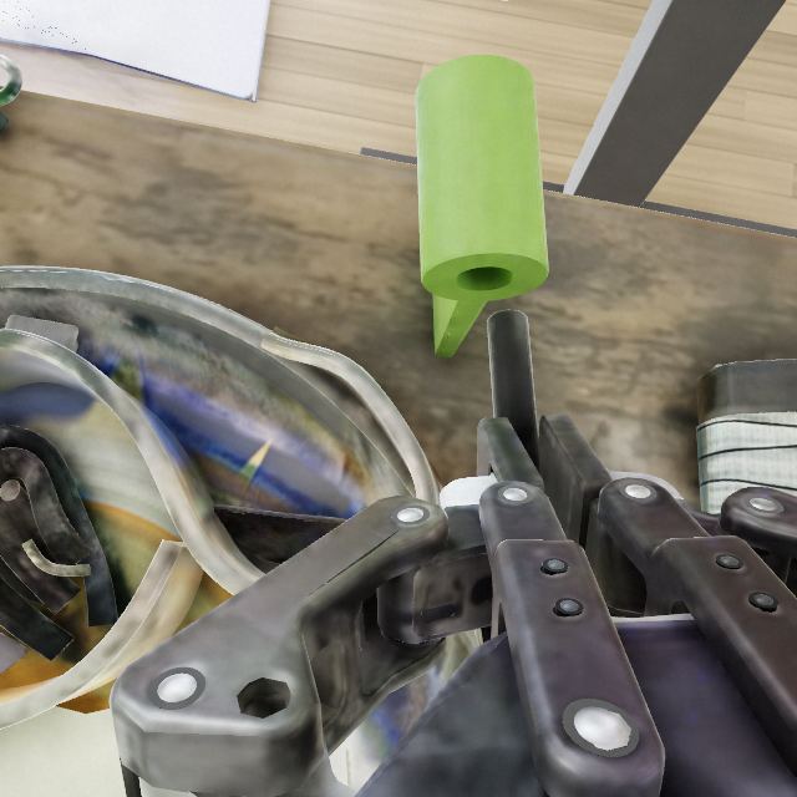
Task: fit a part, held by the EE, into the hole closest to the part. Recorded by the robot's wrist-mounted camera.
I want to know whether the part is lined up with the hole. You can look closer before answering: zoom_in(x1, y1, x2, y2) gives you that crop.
zoom_in(400, 200, 640, 440)
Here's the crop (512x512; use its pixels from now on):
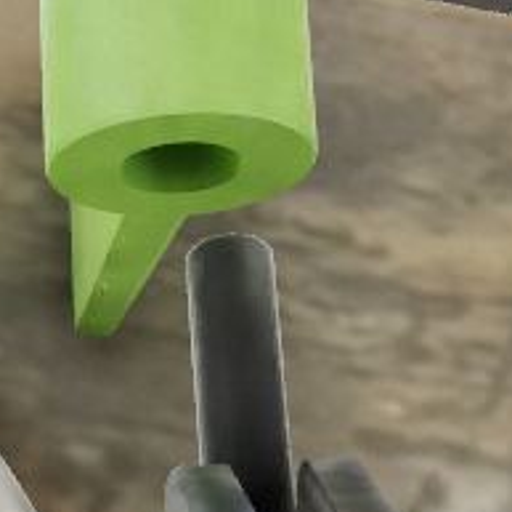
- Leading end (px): (228, 245)
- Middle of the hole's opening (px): (180, 168)
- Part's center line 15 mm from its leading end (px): (237, 369)
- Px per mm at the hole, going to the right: 8.7
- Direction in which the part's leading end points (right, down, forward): [-0.04, -0.97, 0.26]
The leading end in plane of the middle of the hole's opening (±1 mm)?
No
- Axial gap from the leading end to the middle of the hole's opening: 8.8 mm
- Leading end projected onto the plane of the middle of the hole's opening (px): (223, 173)
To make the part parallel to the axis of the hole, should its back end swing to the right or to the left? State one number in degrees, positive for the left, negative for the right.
1
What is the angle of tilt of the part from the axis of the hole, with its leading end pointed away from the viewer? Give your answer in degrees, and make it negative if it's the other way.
2
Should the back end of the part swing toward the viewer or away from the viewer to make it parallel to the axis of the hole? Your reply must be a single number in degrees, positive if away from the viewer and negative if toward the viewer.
2
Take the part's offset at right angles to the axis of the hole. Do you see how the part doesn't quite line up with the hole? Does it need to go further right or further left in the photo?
It needs to go further left.
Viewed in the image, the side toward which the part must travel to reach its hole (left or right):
Left
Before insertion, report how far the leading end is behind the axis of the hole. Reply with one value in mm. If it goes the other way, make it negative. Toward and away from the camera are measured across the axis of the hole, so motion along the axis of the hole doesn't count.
2.6
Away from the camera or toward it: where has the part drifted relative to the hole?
Away from it
